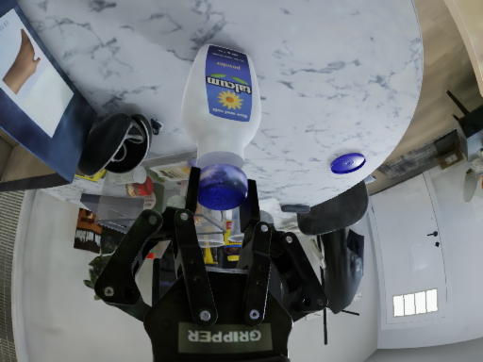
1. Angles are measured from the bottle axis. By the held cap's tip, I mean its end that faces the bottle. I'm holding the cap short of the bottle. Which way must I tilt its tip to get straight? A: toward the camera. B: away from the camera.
A
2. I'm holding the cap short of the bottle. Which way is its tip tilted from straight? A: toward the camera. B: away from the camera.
B
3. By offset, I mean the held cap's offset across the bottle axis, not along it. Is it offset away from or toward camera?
Away
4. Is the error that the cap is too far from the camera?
Yes
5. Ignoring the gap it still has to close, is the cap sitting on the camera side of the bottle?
No
